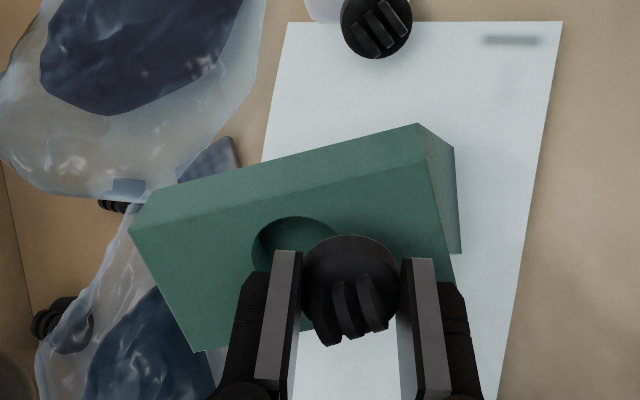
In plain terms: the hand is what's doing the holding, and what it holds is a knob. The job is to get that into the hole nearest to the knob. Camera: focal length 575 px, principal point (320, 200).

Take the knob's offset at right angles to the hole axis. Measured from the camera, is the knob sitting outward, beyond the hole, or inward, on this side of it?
Inward
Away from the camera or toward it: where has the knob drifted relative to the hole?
Toward it
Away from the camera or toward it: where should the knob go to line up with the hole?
Away from it
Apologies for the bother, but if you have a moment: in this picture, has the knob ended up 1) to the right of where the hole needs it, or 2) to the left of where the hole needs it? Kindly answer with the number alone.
1
